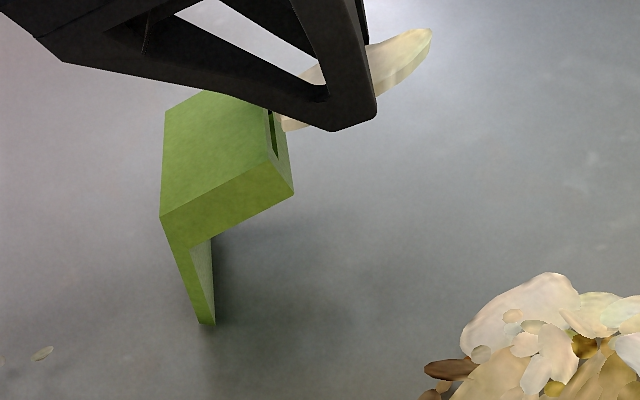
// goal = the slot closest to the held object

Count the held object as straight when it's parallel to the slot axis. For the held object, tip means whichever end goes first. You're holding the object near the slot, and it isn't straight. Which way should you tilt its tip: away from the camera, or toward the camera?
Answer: toward
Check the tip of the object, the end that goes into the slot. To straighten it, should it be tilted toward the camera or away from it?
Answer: Toward the camera
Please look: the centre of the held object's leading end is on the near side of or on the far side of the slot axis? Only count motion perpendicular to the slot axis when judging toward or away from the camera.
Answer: Far side
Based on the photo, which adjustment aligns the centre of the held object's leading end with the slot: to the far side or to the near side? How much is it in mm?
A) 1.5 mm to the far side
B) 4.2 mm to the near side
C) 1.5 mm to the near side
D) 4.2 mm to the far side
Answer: B
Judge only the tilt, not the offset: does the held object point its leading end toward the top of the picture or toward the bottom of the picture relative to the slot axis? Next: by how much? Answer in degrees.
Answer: 4 degrees up
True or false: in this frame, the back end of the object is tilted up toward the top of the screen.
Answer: False
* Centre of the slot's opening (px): [272, 129]
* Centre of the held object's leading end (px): [274, 110]
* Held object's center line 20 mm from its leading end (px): [337, 83]
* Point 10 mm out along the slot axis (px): [304, 112]
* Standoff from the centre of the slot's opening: 2.0 mm
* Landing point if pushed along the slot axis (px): [268, 114]
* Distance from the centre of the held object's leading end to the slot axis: 5.9 mm
